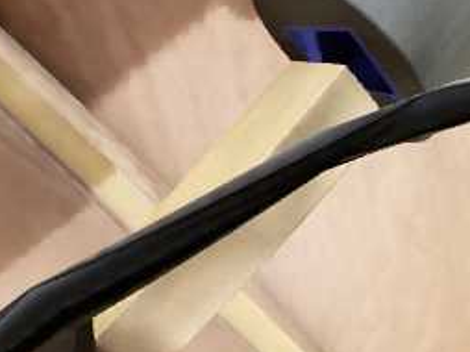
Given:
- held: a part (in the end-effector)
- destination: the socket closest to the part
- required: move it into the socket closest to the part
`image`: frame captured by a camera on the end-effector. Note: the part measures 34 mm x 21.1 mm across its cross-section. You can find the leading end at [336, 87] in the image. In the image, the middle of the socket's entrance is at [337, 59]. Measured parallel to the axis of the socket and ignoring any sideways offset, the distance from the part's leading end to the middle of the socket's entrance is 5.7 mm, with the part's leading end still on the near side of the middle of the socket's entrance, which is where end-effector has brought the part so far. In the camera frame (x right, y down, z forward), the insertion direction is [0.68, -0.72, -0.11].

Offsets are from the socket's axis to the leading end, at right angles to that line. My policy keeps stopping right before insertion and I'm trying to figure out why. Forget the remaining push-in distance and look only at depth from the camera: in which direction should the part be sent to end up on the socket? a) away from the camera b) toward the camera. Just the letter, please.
b

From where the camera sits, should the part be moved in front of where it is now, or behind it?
in front

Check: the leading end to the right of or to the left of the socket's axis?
right

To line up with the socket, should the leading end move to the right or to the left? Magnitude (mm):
left, 5 mm

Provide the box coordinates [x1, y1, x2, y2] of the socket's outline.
[286, 30, 394, 94]

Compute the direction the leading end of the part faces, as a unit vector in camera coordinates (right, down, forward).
[0.67, -0.74, -0.12]

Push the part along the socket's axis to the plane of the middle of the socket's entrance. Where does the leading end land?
[348, 73]

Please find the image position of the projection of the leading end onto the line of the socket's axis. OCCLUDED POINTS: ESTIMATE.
[325, 73]
